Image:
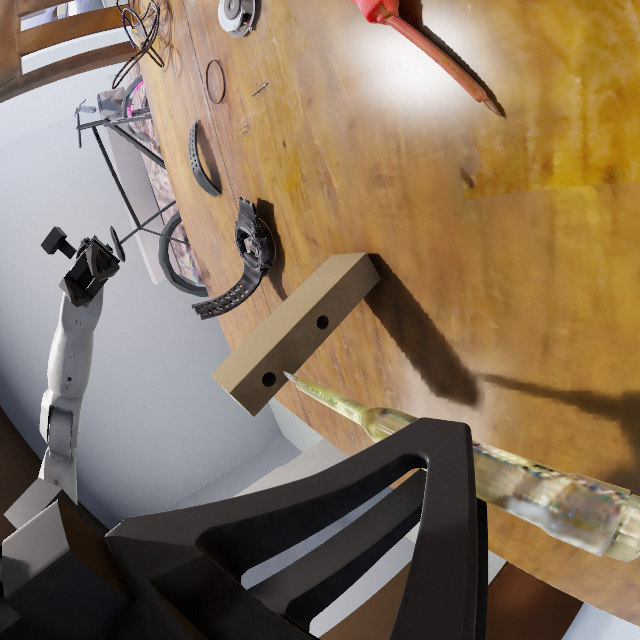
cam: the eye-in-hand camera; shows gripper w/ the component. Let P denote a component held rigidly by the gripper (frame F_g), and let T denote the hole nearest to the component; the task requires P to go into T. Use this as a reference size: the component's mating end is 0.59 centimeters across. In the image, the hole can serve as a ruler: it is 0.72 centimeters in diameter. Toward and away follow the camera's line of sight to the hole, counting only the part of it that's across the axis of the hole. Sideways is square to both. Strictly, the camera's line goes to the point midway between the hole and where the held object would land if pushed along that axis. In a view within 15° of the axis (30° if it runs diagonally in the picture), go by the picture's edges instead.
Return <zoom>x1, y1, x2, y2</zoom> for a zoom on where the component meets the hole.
<zoom>240, 320, 340, 420</zoom>
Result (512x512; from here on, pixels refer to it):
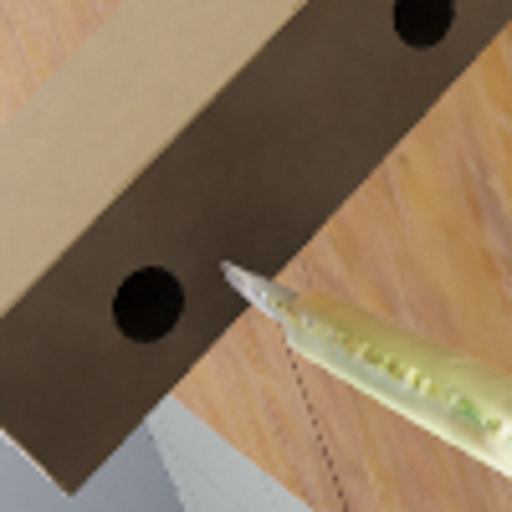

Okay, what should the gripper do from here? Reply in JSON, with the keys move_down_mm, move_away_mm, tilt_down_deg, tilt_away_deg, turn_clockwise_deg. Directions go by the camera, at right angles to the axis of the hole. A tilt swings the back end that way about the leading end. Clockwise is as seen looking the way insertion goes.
{"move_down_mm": 5.9, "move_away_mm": -3.9, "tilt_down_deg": -1, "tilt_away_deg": 0, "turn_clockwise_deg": 0}

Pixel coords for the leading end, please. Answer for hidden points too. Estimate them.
(228, 274)

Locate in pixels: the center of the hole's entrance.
(148, 304)

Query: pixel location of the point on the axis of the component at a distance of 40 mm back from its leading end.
(488, 413)

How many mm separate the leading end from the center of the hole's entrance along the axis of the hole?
3.2 mm

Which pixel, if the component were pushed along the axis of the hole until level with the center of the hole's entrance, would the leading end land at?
(212, 266)
